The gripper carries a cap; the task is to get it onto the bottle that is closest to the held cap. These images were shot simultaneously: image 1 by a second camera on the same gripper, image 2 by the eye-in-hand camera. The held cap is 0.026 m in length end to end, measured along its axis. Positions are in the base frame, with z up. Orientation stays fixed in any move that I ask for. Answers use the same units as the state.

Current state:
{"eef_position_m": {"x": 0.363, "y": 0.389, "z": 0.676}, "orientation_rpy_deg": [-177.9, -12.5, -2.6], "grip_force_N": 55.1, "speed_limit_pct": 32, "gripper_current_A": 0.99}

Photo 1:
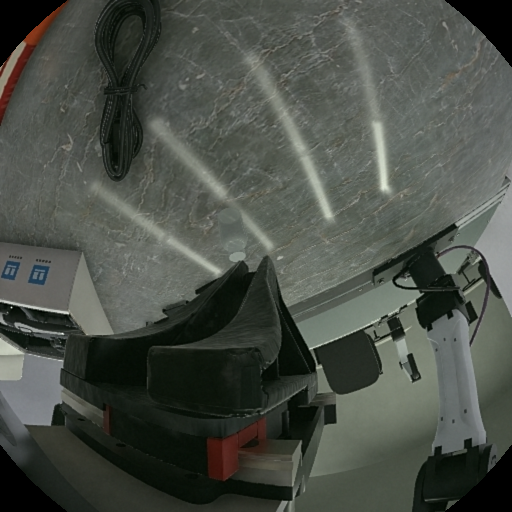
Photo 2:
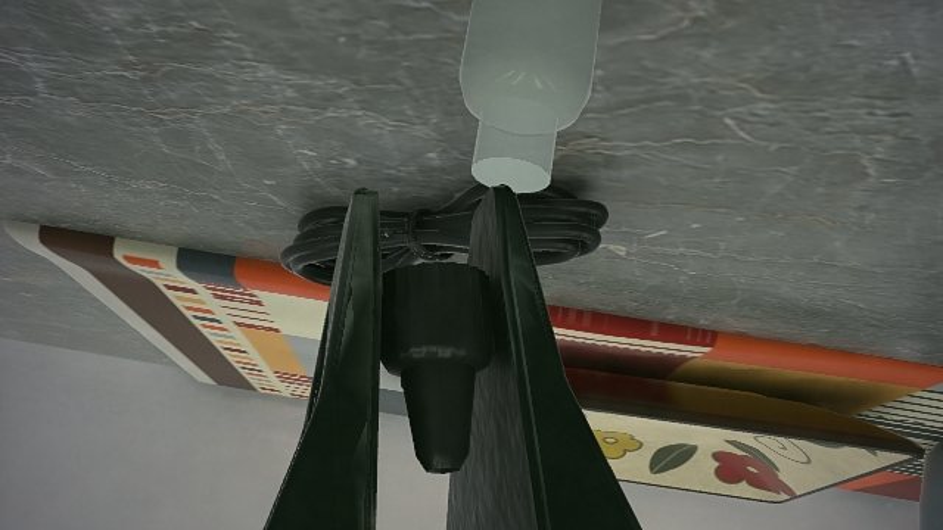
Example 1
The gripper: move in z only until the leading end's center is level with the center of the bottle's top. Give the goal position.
{"x": 0.363, "y": 0.389, "z": 0.657}

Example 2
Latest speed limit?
32%
